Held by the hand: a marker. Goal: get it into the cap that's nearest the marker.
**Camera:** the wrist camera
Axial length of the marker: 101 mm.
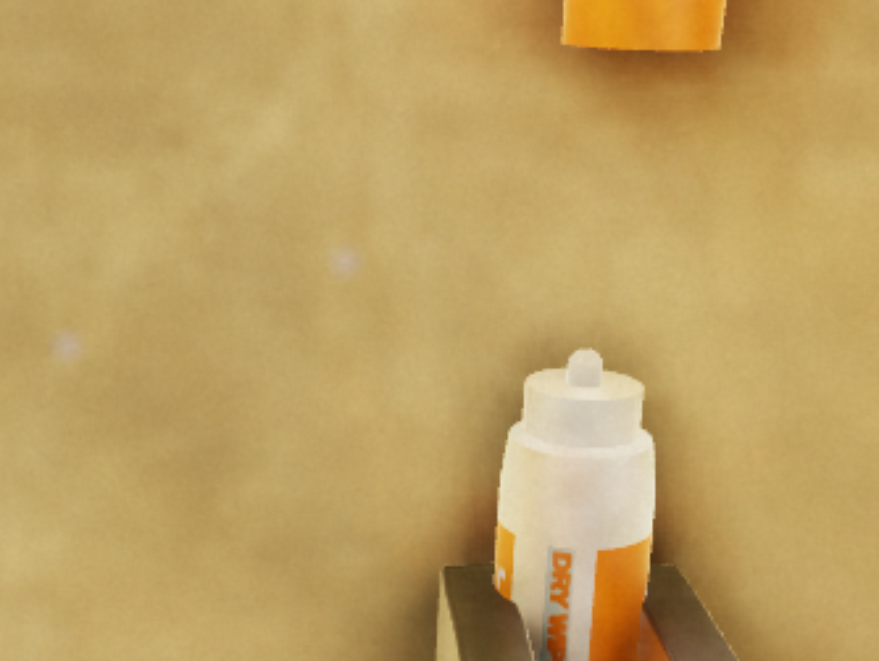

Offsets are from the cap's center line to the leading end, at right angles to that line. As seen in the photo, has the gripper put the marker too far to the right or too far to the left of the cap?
It has put it too far to the left.
